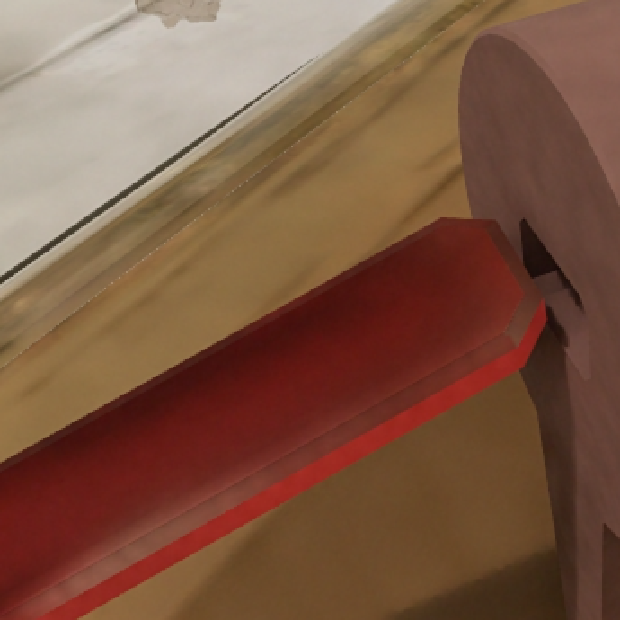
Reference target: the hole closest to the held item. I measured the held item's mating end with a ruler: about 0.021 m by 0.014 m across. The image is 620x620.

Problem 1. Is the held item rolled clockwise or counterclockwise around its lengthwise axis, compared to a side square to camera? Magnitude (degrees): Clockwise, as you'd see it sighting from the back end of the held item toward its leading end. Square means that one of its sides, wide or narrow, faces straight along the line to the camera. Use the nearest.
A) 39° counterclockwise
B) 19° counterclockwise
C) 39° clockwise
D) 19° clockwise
B

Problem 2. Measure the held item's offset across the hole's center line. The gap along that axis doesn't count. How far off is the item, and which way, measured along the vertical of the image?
5 mm toward the top

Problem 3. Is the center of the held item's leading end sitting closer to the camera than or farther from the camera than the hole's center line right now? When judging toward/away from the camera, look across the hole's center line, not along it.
farther

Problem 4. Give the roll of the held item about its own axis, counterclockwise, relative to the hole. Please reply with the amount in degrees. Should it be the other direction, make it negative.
-27

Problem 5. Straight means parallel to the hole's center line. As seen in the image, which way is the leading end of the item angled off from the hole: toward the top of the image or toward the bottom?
top

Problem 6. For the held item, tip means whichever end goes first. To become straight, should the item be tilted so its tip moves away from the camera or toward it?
It should be tilted so its tip moves away from the camera.

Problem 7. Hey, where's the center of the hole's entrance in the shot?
[554, 298]

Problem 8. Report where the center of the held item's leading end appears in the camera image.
[522, 270]

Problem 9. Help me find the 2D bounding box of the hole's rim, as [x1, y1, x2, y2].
[518, 209, 591, 390]

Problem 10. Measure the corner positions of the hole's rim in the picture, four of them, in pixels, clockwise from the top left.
[518, 209], [587, 306], [591, 390], [526, 291]

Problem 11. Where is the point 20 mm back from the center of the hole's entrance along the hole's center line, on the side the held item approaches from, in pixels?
[411, 346]

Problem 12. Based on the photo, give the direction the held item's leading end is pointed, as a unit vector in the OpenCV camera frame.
[0.88, -0.48, 0.04]

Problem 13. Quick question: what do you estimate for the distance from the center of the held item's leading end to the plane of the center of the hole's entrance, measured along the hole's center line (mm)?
2 mm

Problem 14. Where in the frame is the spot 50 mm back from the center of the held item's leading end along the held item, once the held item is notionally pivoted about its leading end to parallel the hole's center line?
[154, 391]

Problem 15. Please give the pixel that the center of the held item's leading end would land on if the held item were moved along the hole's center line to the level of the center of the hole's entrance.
[537, 266]
